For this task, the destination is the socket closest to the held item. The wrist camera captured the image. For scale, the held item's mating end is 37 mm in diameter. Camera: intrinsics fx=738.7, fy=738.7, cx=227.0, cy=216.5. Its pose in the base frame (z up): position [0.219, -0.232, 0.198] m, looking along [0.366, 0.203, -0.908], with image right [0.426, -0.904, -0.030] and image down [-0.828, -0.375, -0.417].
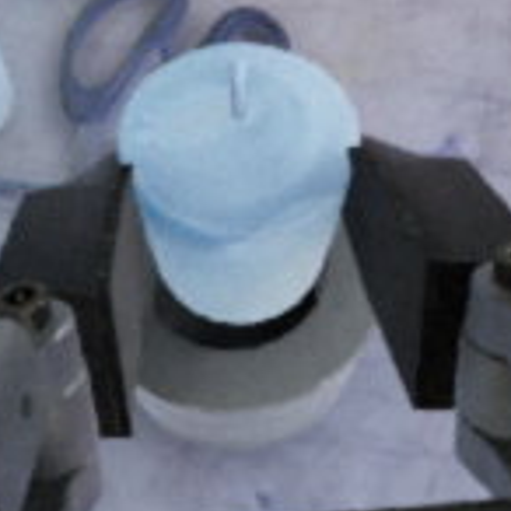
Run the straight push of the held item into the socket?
No. Tilt the held item's rear end 5 degrees toward the viewer, pivoting on its lower end. Move the held item 1.8 mm to the left. Then push it straight in.
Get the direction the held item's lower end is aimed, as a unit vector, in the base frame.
[-0.09, -0.03, -1.00]
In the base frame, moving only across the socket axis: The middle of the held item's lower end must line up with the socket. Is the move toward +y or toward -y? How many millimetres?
+y, 1.9 mm
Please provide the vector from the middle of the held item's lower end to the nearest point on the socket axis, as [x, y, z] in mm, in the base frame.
[-0.2, 1.9, 0.0]
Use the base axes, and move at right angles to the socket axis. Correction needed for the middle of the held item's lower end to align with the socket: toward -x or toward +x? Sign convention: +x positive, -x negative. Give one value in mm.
-0.2
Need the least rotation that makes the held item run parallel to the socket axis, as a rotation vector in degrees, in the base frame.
[2, -5, 0]
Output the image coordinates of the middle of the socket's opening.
(231, 253)
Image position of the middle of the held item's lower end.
(239, 250)
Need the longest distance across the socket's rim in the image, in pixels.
197 px
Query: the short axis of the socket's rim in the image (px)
182 px
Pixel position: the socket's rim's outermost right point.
(329, 248)
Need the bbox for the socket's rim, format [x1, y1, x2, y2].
[133, 167, 330, 351]
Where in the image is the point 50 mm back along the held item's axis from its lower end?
(237, 91)
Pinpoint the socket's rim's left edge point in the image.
(132, 259)
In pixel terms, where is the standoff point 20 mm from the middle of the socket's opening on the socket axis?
(228, 213)
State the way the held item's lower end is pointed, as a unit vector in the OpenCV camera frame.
[0.02, 0.50, 0.87]
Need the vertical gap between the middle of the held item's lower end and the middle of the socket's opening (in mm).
3.6 mm
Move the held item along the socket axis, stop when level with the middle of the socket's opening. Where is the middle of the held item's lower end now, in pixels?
(239, 256)
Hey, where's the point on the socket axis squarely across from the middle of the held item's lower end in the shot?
(230, 247)
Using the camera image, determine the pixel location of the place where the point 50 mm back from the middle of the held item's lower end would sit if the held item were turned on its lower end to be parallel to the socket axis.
(234, 117)
